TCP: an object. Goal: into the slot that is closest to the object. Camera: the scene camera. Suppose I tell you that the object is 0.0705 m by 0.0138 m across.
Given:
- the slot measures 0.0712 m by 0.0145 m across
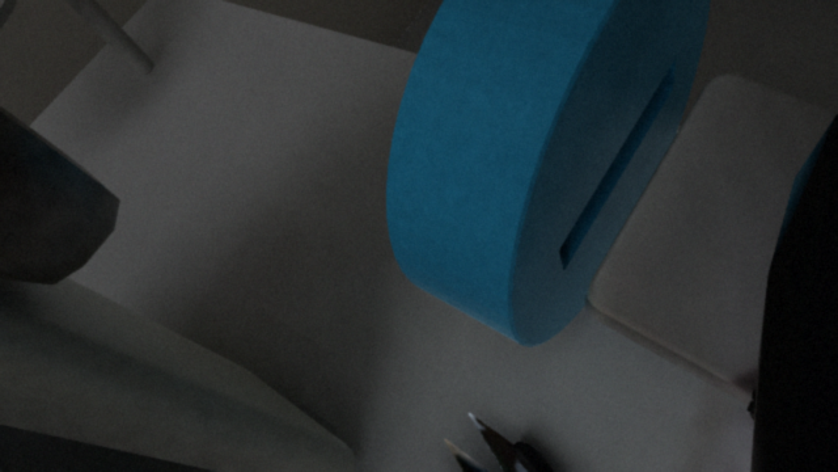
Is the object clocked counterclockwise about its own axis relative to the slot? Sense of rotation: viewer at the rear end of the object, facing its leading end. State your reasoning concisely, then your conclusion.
Across its leading end, its midline runs from (581, 298) to (706, 85)
Matched to the slot, that would run from (581, 297) to (705, 88)
So it's rolled about 2° counterclockwise
Answer: yes

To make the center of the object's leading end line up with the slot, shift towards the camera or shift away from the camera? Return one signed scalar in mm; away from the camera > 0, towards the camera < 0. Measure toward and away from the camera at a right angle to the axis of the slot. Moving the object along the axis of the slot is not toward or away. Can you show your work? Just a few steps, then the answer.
Leading end at (646, 187), slot at (620, 162)
Gap along the axis ≈ 13.7 mm
Pushed straight in, it lands at (596, 169)
Its miss has a component of 20.1 px towards the camera
Scale that way ≈ 0.97 px/mm
Offset = 20.1 / 0.97 = 20.7 mm
Answer: 20.7

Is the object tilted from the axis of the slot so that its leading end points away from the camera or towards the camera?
towards

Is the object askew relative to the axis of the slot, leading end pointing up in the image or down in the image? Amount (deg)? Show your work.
Leading end at (646, 187)
20 mm back along its center line: (725, 223)
If it were straight, that would be at (728, 216)
The difference has a component of 8.0 px down in the image
At about 4.29 px/mm, that's 8.0 / 4.29 = 1.9 mm
Its rear end leans asin(1.9 / 20) = 5° that way, so its leading end points up in the image
Answer: up, 5 degrees

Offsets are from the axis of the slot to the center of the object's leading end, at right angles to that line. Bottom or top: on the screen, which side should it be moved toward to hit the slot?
top

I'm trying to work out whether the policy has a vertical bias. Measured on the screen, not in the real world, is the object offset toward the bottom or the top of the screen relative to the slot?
Bottom

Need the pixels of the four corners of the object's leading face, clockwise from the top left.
(714, 69), (699, 99), (579, 305), (583, 291)

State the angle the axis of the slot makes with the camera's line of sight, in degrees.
76 degrees

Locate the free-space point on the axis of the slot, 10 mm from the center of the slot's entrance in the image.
(654, 174)

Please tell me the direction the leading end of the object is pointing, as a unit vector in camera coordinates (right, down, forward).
[-0.82, -0.47, 0.34]

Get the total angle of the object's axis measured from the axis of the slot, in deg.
10 degrees
